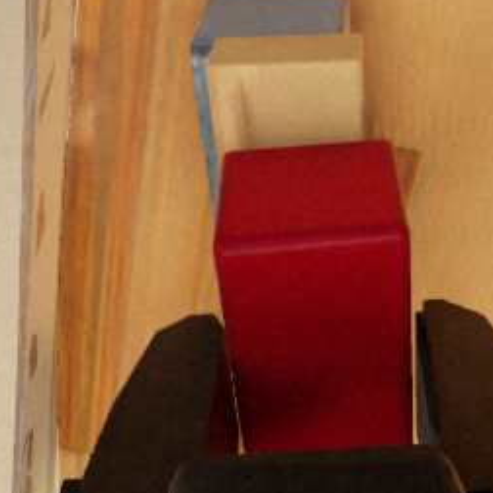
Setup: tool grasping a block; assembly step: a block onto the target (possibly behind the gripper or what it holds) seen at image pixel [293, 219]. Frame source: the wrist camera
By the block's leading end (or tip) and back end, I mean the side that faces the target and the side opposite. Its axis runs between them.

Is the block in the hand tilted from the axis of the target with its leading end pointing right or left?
left
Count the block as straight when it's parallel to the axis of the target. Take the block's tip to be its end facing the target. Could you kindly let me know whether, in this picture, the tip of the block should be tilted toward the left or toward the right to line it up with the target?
The tip should be tilted toward the right.
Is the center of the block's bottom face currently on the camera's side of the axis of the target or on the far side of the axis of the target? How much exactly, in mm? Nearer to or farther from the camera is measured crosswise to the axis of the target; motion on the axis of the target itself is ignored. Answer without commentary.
far side, 13 mm
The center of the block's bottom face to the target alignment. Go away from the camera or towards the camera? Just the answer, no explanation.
towards
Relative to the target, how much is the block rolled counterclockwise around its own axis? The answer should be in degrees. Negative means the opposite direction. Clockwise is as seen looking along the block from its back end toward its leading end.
1
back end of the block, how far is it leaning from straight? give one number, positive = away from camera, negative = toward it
-2°
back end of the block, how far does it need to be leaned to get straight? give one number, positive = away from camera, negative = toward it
+2°
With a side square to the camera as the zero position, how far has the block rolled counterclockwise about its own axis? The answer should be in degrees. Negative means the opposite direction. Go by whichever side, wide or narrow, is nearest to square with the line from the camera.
2
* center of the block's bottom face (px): (318, 287)
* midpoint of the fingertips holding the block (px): (323, 363)
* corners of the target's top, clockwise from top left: (202, 64), (361, 60), (369, 348), (238, 348)
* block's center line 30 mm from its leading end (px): (323, 392)
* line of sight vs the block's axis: 35°
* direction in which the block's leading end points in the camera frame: [0.00, -0.59, 0.81]
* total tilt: 6°
